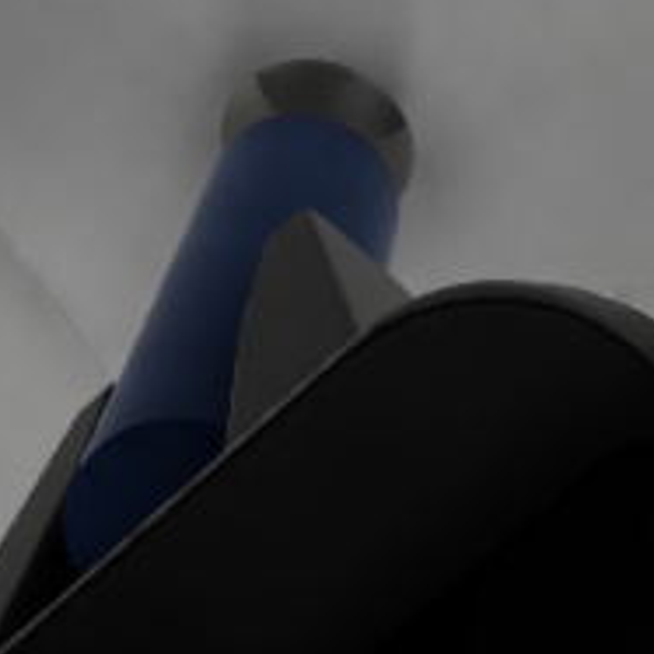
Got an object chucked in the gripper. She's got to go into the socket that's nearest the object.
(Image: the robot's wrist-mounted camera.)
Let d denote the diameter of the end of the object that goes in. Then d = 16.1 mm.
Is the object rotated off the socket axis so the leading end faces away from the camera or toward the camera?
away

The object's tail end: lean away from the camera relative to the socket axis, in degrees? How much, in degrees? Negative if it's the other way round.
-10
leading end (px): (304, 201)
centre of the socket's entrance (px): (316, 146)
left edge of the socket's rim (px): (223, 115)
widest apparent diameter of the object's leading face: 194 px
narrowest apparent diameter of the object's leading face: 175 px
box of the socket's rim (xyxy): [222, 62, 412, 228]
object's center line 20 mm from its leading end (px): (265, 313)
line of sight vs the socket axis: 34 degrees
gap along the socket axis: 0.008 m
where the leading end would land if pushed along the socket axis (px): (320, 149)
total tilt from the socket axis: 10 degrees
